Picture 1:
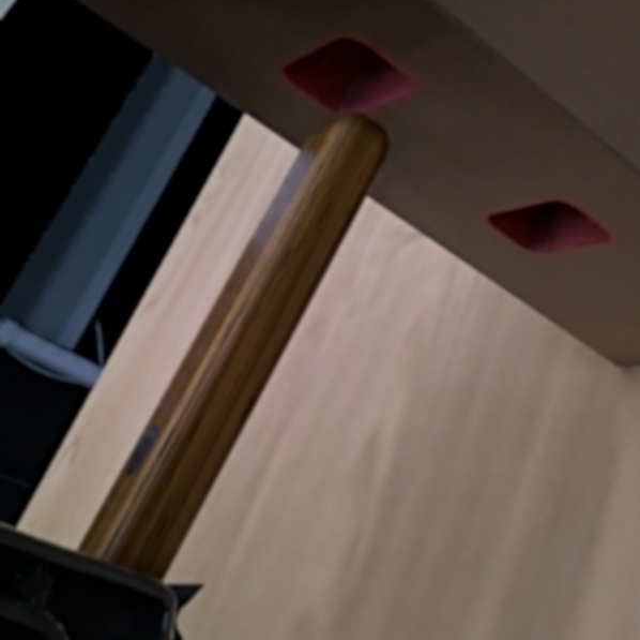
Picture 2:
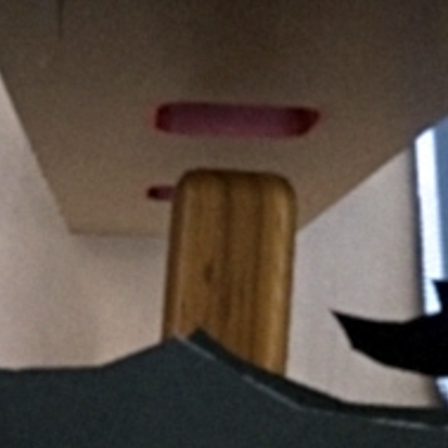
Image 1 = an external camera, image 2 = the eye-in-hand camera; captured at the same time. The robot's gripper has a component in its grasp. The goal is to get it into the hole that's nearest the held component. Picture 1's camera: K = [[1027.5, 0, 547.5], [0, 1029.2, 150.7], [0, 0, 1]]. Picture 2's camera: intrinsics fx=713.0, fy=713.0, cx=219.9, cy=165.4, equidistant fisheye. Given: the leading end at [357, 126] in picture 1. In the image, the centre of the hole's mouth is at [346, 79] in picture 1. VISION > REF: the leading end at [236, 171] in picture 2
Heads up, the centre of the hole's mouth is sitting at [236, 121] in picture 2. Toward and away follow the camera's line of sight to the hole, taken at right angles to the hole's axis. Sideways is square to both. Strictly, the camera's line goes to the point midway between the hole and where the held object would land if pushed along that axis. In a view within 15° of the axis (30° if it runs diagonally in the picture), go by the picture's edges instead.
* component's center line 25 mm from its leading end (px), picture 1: [281, 264]
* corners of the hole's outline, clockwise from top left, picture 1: [275, 71], [349, 31], [422, 88], [344, 120]
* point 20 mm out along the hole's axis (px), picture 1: [293, 184]
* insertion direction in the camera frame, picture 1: [0.30, -0.82, 0.49]
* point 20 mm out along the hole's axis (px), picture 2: [236, 262]
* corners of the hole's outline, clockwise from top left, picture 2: [157, 100], [328, 108], [303, 139], [153, 133]
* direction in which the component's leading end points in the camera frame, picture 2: [0.07, -0.95, 0.30]
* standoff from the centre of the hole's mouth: 6.1 mm
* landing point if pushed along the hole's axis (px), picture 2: [236, 132]
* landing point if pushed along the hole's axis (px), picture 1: [372, 95]
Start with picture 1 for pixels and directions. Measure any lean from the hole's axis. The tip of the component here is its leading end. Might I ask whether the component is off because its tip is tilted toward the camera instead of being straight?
Yes
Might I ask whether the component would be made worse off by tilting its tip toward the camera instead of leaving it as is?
Yes
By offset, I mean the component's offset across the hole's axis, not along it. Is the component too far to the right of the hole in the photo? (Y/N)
Y
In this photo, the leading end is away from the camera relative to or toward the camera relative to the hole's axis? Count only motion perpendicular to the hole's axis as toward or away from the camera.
away
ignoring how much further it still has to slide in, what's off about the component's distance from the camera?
it's too far
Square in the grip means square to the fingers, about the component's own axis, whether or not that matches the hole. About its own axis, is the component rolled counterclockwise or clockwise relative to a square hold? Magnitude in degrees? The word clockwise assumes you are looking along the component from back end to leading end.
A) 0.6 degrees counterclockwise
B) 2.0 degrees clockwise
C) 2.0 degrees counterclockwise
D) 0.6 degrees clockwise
C
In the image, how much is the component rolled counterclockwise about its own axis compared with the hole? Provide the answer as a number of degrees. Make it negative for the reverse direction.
6.9
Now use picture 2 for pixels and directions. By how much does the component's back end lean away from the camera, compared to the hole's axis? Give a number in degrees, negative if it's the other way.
-1.9
